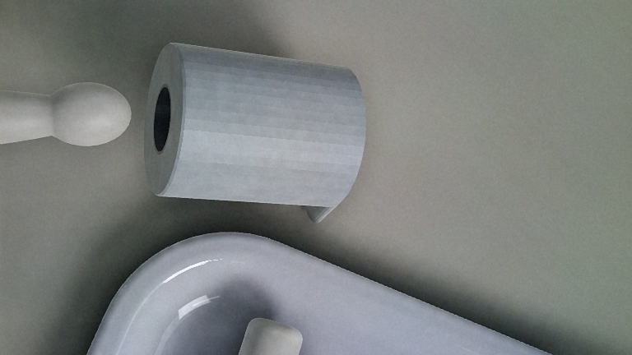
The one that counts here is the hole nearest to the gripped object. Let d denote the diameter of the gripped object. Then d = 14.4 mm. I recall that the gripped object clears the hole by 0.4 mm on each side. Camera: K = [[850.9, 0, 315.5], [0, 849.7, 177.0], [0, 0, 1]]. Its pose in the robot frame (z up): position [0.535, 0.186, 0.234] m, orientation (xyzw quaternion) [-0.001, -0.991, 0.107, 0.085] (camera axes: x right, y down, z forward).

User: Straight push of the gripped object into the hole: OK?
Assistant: Not yet. Tilt the gripped object's back end 7.9° up in the image and 14.6° closer to the camera, pivoting on its leading end. Shift the gripped object 0.8 mm down in the image and 2.7 mm farther from the camera. Then slide it straight in.

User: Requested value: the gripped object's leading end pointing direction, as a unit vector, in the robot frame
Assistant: [-1.00, -0.06, 0.02]

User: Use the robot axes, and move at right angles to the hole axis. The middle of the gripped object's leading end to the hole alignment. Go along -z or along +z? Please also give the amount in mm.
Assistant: 2.7 mm -z

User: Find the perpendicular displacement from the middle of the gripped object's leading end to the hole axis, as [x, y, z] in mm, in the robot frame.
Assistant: [0.7, 0.0, -2.7]

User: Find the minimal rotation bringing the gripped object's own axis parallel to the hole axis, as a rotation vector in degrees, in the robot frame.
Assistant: [1, -16, -3]

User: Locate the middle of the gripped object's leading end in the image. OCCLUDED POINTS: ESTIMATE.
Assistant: (131, 112)

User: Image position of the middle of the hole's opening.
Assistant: (161, 119)

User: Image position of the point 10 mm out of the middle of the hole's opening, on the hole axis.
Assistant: (119, 114)

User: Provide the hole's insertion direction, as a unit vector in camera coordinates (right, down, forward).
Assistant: [0.91, 0.07, 0.41]

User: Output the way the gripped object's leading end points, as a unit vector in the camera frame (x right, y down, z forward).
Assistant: [0.99, -0.05, 0.16]

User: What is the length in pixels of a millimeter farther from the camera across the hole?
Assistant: 1.0

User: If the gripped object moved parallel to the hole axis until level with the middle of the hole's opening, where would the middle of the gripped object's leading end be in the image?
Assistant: (165, 116)
